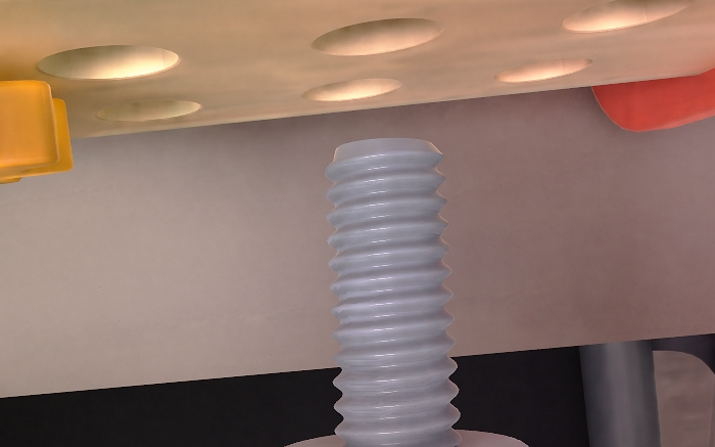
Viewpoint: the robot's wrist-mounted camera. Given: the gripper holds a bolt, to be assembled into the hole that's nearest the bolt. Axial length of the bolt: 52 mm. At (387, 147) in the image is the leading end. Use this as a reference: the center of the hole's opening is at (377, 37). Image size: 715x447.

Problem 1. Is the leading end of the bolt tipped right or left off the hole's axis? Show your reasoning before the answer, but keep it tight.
Leading end at (387, 147)
30 mm back along its center line: (398, 379)
If it were straight, that would be at (416, 376)
The difference has a component of 17.7 px left
At about 7.79 px/mm, that's 17.7 / 7.79 = 2.3 mm
Its tail end leans asin(2.3 / 30) = 4° that way, so its leading end points right
Answer: right
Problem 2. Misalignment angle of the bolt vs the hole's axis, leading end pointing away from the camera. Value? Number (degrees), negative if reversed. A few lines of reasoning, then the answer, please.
If it were straight, the bolt would be seen about 83° from end-on
It's seen about 79° from end-on
Its tail end leans 83 - 79 = 4° toward the camera, so its leading end points away from the camera
Answer: 4
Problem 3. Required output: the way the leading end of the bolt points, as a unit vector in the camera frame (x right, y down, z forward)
[-0.04, -0.99, 0.13]
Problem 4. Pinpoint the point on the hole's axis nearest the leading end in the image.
(391, 147)
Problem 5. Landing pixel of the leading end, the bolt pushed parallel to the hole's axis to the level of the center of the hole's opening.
(373, 37)
